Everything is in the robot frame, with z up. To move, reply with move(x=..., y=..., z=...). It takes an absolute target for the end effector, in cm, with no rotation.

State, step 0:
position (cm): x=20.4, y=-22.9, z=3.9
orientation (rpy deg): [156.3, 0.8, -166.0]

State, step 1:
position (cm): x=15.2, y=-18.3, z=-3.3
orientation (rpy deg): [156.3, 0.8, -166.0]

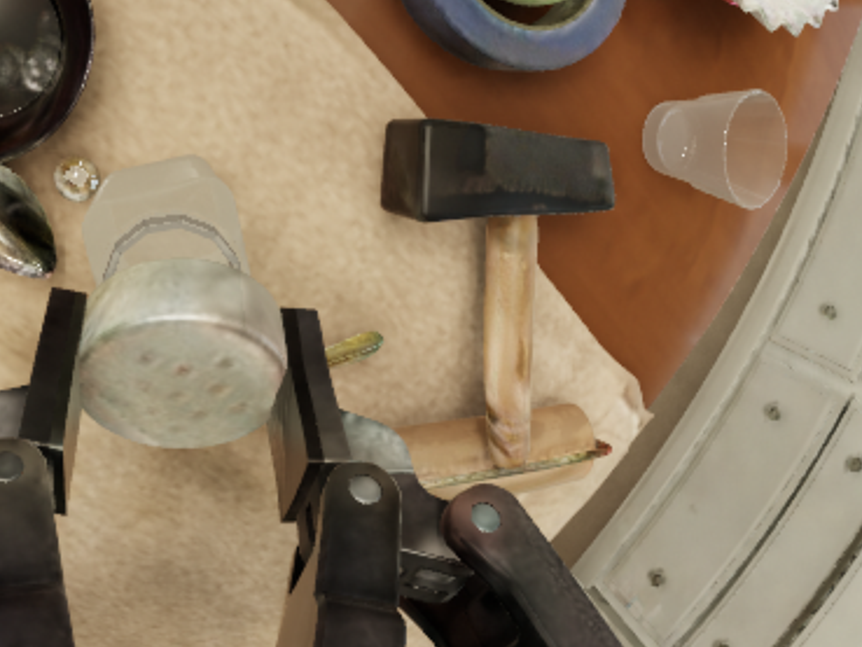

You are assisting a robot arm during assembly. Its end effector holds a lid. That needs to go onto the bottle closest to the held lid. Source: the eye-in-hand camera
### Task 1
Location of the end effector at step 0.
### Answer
x=20.4, y=-22.9, z=3.9

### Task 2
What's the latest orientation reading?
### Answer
[156.3, 0.8, -166.0]
